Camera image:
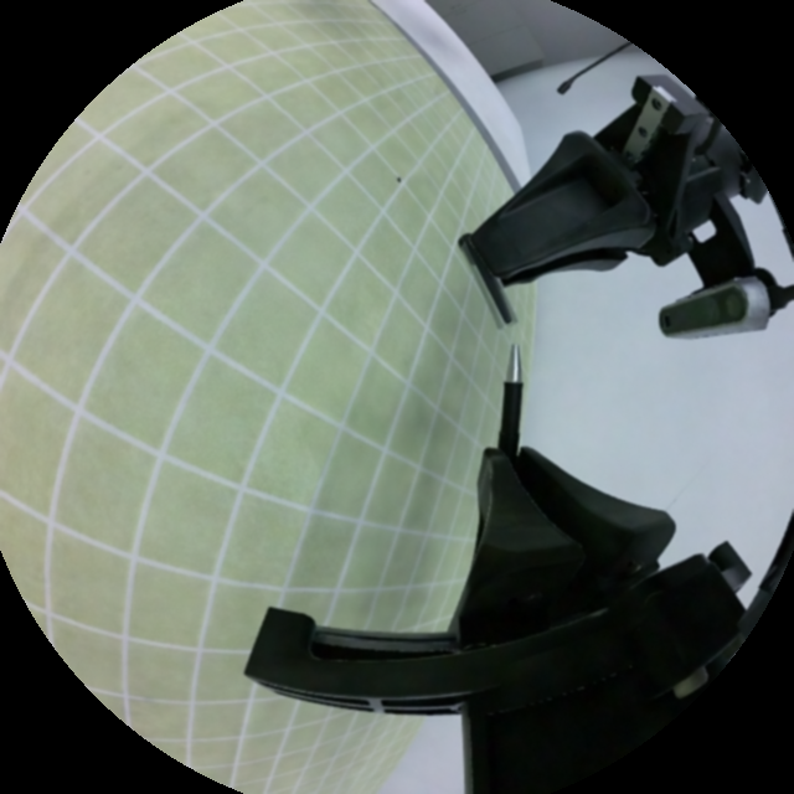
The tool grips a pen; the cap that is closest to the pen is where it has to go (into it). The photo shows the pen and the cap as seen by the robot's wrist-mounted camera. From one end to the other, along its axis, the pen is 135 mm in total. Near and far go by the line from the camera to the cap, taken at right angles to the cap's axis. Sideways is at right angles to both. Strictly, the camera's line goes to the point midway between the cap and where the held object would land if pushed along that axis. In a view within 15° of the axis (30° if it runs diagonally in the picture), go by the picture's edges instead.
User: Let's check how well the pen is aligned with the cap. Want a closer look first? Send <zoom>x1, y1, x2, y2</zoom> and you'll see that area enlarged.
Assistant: <zoom>460, 310, 600, 450</zoom>
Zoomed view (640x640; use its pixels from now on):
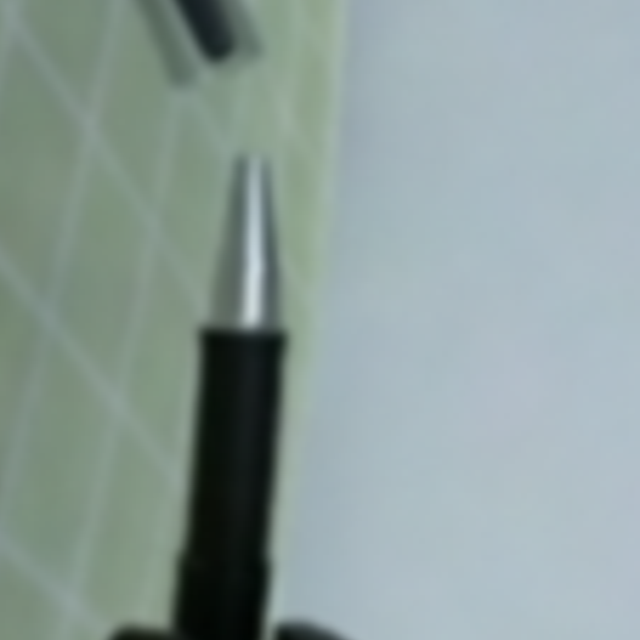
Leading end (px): (250, 156)
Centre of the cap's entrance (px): (220, 72)
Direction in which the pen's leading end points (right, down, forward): [0.02, -0.99, -0.14]
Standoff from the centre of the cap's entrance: 8 mm
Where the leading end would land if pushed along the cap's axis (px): (216, 74)
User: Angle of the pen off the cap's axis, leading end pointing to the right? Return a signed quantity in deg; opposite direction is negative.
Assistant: 24.1
